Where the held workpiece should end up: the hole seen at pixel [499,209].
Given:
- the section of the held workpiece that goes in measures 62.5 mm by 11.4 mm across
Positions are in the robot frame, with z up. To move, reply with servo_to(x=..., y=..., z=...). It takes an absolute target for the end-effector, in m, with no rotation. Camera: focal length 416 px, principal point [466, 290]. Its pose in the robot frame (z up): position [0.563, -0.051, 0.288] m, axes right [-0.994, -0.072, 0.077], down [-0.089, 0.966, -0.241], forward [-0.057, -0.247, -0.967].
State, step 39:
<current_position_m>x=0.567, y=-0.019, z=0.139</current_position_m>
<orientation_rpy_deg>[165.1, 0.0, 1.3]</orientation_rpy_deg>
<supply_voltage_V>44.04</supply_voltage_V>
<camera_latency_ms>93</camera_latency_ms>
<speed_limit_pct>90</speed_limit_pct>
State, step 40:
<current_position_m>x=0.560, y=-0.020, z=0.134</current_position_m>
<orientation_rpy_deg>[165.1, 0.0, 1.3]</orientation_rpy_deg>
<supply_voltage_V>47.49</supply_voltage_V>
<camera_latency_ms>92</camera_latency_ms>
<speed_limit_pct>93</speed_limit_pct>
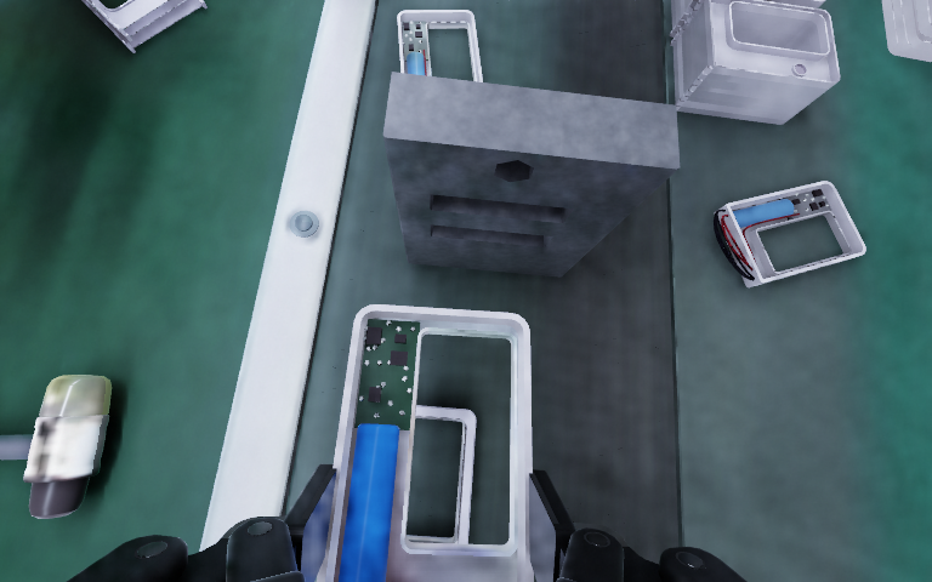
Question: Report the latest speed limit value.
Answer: 93%

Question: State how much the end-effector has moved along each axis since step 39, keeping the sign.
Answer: x=-0.007, y=-0.001, z=-0.005

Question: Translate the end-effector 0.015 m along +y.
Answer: servo_to(x=0.560, y=-0.005, z=0.134)
